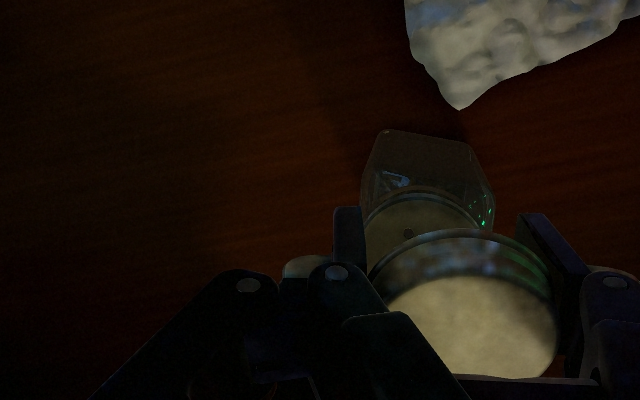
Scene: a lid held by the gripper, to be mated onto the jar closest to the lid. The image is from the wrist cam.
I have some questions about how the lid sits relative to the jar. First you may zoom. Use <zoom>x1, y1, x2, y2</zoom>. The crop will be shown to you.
<zoom>250, 50, 600, 400</zoom>
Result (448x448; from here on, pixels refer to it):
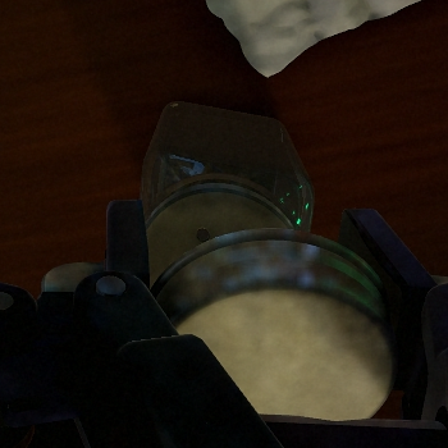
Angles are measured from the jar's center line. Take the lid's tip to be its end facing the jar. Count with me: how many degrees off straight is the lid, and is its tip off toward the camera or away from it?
24 degrees, toward the camera.
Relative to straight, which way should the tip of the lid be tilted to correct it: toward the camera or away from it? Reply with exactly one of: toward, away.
away
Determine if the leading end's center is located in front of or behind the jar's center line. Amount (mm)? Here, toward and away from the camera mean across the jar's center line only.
in front, 3 mm
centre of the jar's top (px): [219, 278]
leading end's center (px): [264, 325]
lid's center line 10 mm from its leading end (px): [273, 367]
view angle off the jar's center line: 20°
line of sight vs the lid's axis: 48°
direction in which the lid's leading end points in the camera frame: [0.02, -0.60, 0.80]
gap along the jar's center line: 36 mm
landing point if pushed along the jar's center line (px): [249, 262]
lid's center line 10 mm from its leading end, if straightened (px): [269, 348]
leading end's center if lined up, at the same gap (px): [226, 344]
